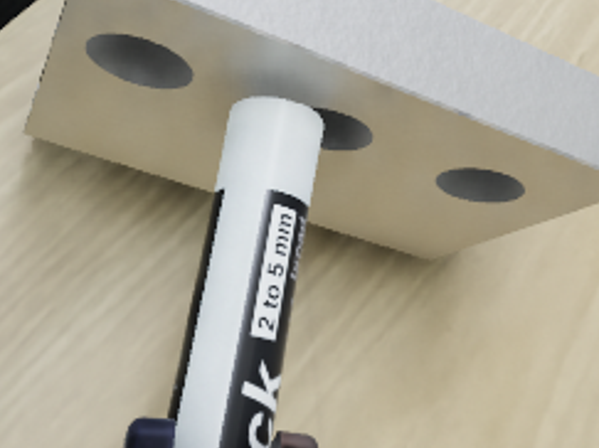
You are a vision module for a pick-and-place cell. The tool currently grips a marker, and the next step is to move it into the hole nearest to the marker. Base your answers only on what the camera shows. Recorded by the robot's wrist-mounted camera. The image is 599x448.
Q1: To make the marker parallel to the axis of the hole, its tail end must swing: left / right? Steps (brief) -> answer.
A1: Leading end at [277, 117]
50 mm back along its center line: [227, 386]
If it were straight, that would be at [210, 383]
The difference has a component of 17.4 px right
At about 6.07 px/mm, that's 17.4 / 6.07 = 2.9 mm
Its tail end leans asin(2.9 / 50) = 3° that way, so its leading end points left
Final answer: Left
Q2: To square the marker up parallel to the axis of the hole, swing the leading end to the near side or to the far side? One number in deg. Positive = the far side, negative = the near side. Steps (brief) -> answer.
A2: If it were straight, the marker would be seen about 66° from end-on
It's seen about 66° from end-on
Its tail end leans 66 - 66 = 0°
Final answer: 0
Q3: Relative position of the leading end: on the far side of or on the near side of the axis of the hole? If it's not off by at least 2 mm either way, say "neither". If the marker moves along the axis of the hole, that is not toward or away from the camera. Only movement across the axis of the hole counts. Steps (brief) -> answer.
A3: Leading end at [277, 117], hole at [325, 130]
Gap along the axis ≈ 3.7 mm
Pushed straight in, it lands at [281, 100]
Its miss has a component of 19.3 px to the near side
Scale that way ≈ 2.03 px/mm
Offset = 19.3 / 2.03 = 9.5 mm
Final answer: Near side
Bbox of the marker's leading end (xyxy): [230, 95, 324, 136]
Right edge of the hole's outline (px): [372, 140]
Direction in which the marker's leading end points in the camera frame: [0.09, -0.88, 0.47]
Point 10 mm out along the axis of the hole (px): [315, 173]
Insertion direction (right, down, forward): [0.15, -0.86, 0.48]
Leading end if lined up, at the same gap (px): [321, 146]
